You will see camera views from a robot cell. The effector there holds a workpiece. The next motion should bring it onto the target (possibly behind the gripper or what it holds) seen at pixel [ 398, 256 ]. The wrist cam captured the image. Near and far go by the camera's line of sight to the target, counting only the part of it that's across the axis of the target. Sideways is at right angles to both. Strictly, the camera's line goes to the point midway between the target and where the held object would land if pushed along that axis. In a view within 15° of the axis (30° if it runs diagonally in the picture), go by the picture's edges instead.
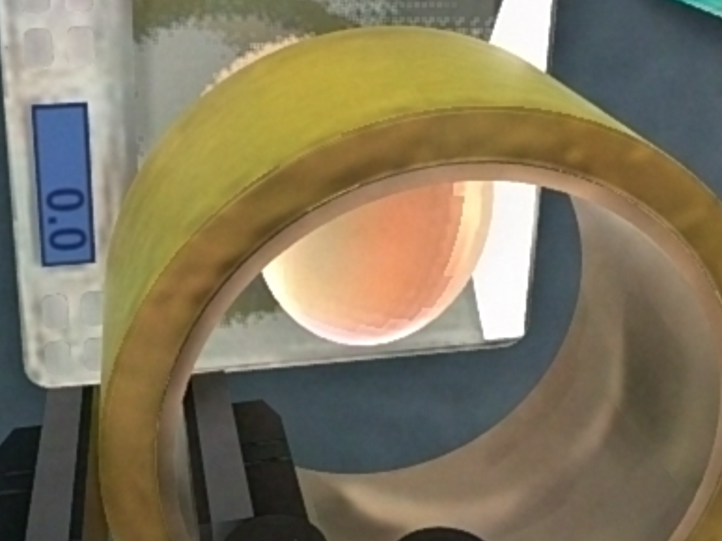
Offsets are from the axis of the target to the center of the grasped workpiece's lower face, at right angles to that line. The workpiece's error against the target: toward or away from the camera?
Away
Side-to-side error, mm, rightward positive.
-7 mm
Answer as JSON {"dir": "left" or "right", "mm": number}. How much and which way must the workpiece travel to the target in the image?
{"dir": "right", "mm": 7}
